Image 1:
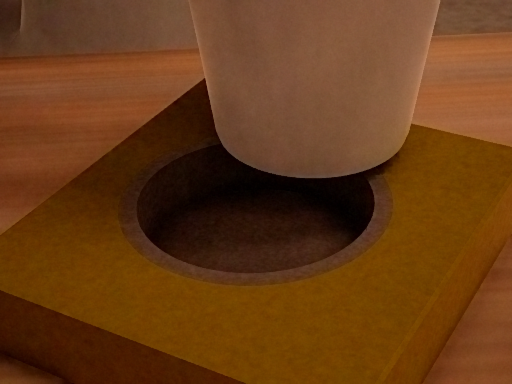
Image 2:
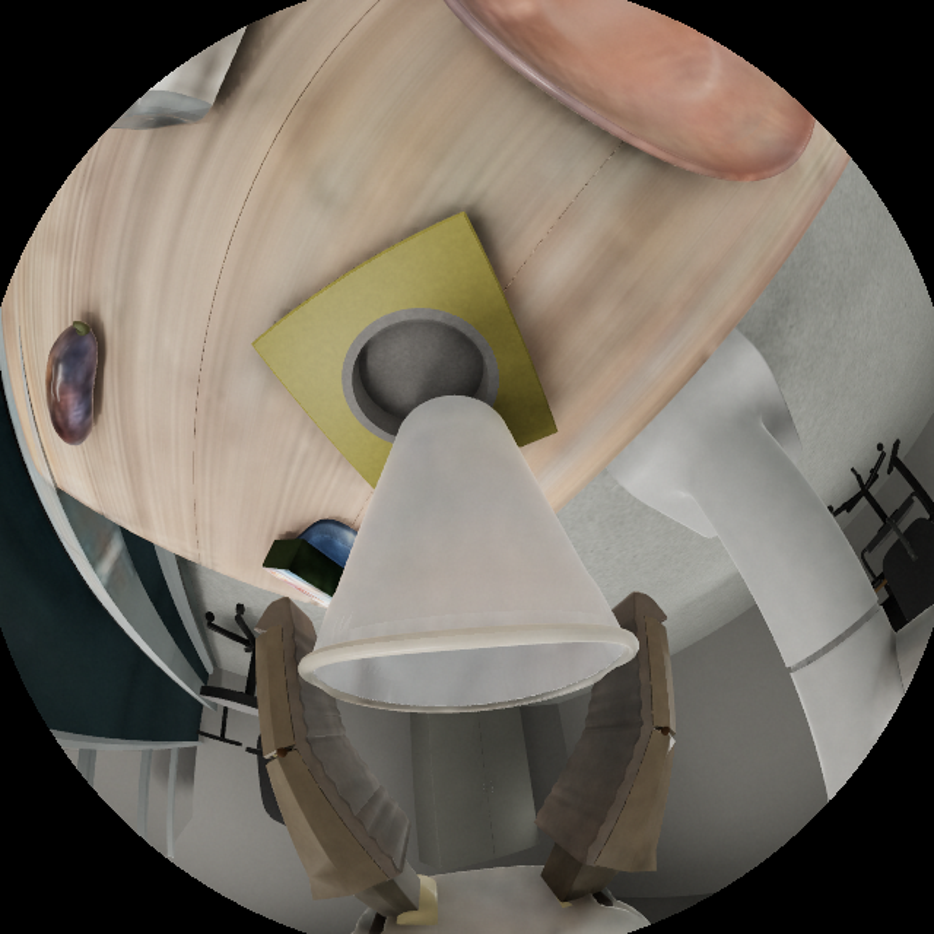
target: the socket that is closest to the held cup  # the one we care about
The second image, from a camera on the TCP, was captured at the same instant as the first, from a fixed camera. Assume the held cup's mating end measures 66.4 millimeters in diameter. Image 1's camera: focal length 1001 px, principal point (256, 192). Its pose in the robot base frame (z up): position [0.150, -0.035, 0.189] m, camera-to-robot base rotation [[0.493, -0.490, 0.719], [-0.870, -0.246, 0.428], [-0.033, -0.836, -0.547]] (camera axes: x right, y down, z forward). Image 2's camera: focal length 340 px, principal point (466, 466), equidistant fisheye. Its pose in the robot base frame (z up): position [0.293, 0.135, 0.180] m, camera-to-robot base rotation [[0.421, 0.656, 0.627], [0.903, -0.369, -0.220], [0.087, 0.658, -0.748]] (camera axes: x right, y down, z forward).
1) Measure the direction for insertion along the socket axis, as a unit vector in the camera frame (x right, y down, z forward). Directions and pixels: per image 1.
[0.03, 0.84, 0.55]
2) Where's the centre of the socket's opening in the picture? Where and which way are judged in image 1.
(255, 199)
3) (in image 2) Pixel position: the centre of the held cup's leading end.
(453, 442)
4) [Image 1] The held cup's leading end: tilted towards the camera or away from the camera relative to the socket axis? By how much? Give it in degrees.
0.3 degrees away
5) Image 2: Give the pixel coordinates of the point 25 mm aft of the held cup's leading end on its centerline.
(455, 473)
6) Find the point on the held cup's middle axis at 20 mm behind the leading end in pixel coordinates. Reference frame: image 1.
(312, 71)
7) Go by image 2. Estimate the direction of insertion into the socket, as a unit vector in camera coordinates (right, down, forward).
[-0.09, -0.66, 0.75]
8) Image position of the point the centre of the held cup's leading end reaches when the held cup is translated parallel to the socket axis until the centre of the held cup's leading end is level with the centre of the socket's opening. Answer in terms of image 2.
(452, 436)
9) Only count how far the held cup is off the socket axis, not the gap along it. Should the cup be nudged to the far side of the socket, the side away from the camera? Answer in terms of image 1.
No
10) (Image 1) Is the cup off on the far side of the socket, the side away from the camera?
Yes
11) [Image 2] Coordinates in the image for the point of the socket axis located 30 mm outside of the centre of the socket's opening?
(418, 416)
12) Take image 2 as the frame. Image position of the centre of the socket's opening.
(419, 385)
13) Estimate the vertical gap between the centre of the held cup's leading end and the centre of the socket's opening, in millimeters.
5.6
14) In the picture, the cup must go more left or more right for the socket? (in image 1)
More left
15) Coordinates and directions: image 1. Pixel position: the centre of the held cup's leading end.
(312, 127)
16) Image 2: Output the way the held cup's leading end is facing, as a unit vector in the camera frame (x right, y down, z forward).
[-0.08, -0.67, 0.74]
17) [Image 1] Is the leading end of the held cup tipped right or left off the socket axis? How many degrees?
0.8 degrees left
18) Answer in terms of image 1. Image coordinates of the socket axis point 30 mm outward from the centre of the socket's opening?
(251, 110)
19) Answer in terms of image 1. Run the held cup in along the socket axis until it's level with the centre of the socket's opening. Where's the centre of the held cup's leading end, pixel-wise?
(312, 142)
